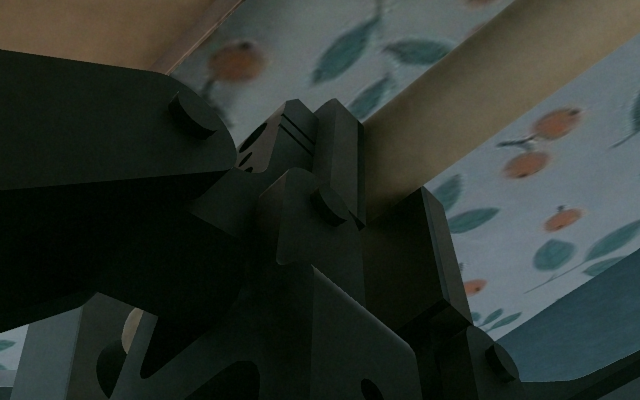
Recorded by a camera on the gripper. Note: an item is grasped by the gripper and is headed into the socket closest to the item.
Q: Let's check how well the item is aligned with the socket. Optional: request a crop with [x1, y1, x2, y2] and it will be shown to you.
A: [20, 220, 200, 400]
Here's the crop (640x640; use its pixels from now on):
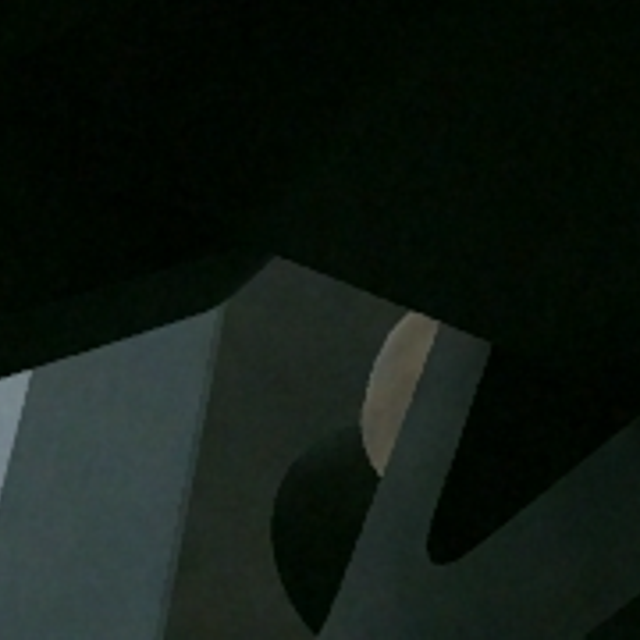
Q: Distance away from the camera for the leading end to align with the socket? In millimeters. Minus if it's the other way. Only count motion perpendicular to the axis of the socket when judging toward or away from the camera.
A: 3.3
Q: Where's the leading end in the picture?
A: [429, 438]
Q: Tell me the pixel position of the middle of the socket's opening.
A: [396, 549]
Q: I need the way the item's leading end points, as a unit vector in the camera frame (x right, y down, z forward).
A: [-0.70, 0.54, 0.47]
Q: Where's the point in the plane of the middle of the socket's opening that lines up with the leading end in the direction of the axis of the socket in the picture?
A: [324, 521]
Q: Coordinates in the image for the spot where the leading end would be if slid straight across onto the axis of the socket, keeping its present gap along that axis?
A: [502, 469]
